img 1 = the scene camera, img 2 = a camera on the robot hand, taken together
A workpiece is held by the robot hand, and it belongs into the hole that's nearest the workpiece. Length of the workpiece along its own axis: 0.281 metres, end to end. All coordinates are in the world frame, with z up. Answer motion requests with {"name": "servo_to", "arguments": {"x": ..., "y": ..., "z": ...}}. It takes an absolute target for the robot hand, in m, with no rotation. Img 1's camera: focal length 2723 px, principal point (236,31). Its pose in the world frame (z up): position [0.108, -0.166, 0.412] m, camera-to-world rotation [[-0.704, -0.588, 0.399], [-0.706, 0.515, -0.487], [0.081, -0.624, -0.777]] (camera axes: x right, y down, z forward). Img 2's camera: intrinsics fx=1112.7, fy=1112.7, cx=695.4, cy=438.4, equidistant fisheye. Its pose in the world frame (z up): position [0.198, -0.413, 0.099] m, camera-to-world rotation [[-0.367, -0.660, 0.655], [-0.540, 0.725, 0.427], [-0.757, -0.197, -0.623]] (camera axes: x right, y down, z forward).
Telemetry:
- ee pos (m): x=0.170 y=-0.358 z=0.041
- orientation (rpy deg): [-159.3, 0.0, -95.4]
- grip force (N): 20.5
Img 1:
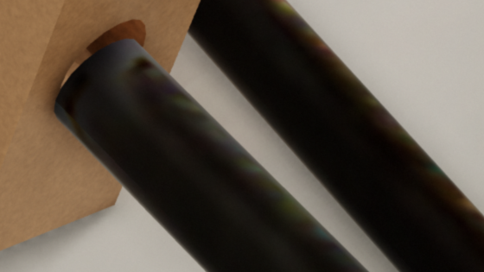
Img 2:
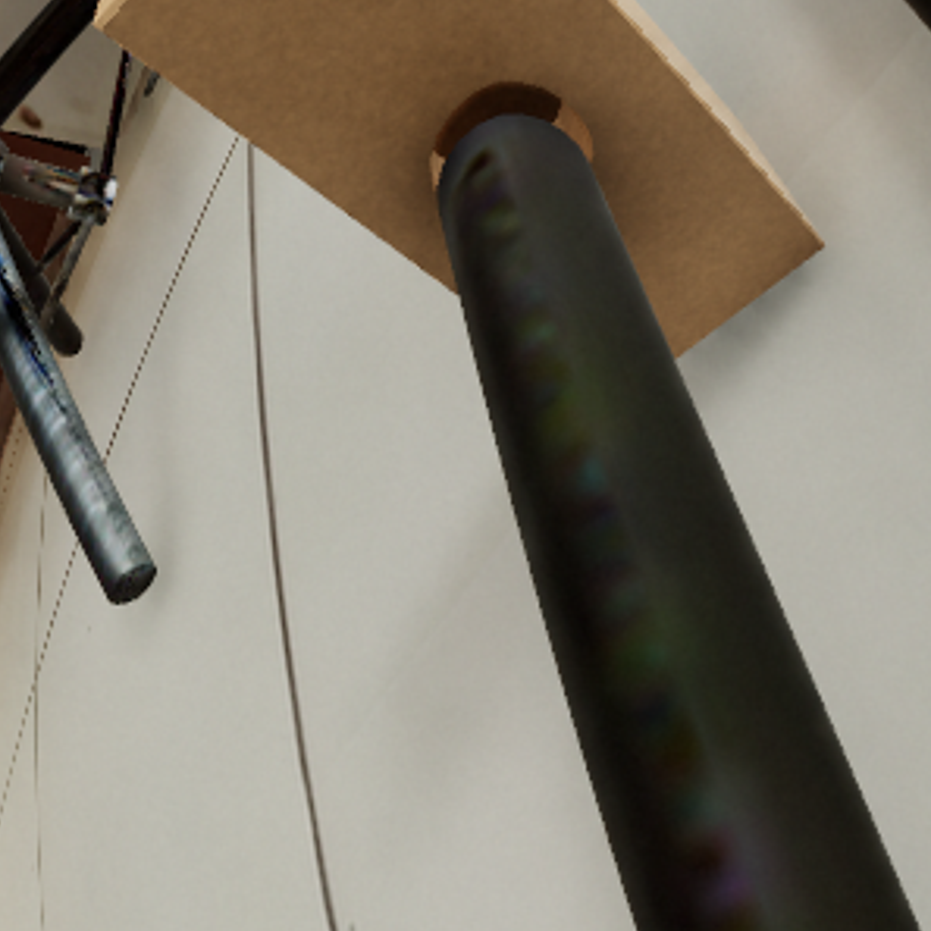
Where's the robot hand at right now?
x=0.170 y=-0.358 z=0.041
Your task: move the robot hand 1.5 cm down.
{"name": "servo_to", "arguments": {"x": 0.170, "y": -0.358, "z": 0.026}}
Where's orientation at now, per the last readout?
[-159.3, 0.0, -95.4]
